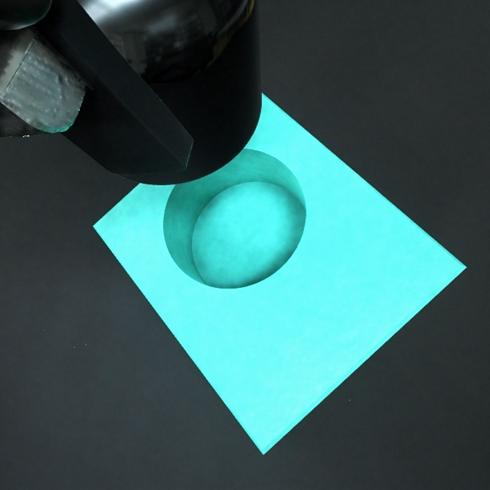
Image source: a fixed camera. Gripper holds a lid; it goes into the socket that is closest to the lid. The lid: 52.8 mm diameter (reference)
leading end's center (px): (170, 103)
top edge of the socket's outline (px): (232, 149)
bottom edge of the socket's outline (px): (230, 288)
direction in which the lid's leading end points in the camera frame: [0.05, 0.32, 0.95]
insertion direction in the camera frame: [0.23, 0.26, 0.94]
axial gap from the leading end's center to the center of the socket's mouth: 39.5 mm
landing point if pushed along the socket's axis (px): (212, 165)
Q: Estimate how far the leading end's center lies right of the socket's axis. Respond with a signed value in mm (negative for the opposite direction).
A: -7.8
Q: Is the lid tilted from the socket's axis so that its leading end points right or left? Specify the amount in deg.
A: left, 10.7°
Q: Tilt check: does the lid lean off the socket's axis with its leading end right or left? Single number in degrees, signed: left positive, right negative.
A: +10.7
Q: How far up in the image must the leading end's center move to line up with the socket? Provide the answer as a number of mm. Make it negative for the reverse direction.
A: -20.9
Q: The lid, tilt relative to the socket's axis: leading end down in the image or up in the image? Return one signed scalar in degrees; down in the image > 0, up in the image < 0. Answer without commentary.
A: +3.1
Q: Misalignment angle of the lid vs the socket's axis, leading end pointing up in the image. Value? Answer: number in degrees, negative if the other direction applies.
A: -3.1
